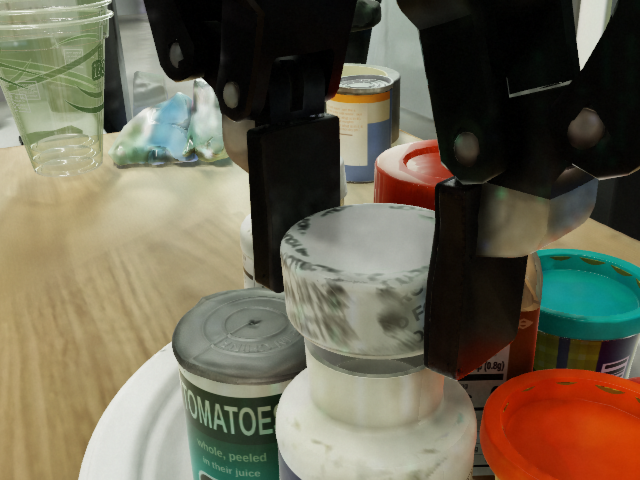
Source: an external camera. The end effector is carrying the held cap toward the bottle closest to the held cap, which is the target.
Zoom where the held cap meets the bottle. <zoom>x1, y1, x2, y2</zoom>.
<zoom>250, 160, 520, 430</zoom>
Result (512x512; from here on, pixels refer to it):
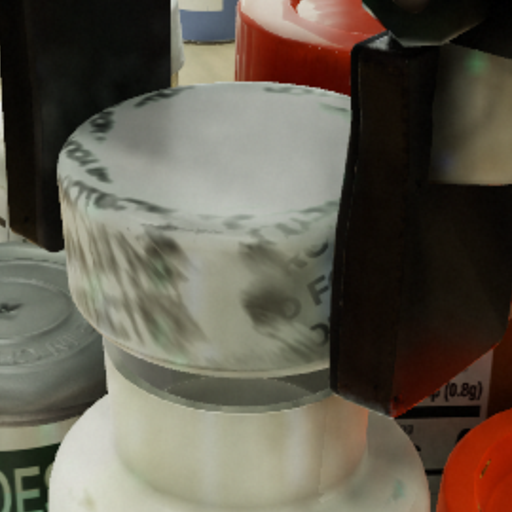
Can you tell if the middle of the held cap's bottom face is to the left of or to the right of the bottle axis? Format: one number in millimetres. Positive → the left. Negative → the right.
0
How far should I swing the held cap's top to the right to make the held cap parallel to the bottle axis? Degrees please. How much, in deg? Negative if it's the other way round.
1
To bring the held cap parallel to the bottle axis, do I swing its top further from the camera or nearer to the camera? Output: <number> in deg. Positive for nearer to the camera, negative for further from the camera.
-1
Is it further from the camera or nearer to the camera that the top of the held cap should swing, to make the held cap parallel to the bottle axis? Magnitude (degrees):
further, 1°
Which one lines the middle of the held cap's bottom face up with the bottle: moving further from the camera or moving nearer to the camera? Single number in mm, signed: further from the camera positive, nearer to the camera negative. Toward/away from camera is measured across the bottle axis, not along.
3
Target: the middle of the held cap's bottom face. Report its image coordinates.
(242, 285)
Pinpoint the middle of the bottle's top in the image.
(238, 333)
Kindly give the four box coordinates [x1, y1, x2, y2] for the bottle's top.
[102, 266, 375, 413]
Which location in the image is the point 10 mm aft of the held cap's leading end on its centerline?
(242, 206)
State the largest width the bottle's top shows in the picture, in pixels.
273 px
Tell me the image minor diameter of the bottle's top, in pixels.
147 px
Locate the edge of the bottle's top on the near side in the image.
(237, 414)
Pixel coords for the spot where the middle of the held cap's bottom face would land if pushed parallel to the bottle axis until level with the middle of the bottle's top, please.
(242, 346)
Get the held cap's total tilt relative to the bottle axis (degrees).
1°
